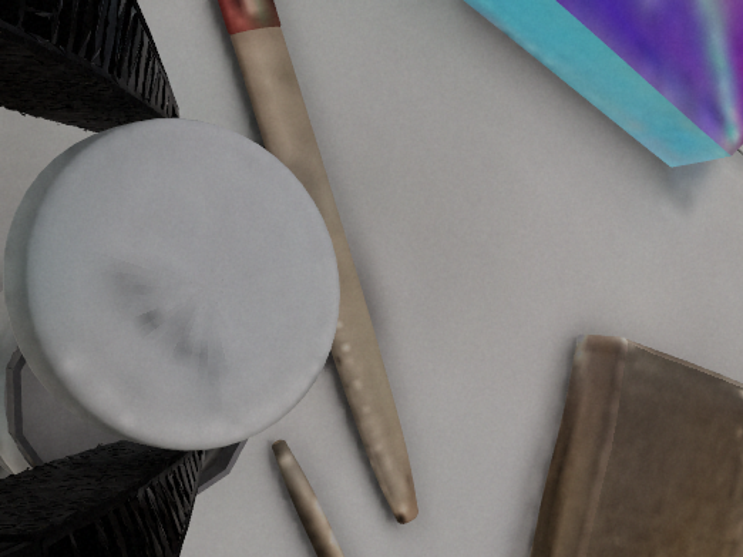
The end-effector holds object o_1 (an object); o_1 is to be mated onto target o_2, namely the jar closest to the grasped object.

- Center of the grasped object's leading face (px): (177, 288)
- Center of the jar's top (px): (145, 397)
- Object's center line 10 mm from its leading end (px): (204, 288)
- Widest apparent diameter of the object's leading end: 328 px
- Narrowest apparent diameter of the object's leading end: 304 px
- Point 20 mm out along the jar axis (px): (176, 406)
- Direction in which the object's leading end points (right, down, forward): [-0.75, -0.08, 0.65]
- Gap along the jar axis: 35 mm
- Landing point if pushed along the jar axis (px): (122, 288)
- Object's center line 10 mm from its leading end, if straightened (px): (197, 288)
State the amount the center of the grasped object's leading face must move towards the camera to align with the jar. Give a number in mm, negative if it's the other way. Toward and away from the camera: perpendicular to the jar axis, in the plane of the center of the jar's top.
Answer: -8
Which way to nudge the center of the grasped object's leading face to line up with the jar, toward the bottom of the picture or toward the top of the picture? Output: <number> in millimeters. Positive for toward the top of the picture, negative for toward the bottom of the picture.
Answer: -23
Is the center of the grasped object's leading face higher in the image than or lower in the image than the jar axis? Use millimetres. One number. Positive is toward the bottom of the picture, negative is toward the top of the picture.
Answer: -23
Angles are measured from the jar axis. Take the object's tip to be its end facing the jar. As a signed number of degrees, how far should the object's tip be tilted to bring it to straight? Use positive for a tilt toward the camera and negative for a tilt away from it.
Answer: -8°
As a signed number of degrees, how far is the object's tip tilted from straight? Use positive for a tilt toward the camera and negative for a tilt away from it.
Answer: +8°
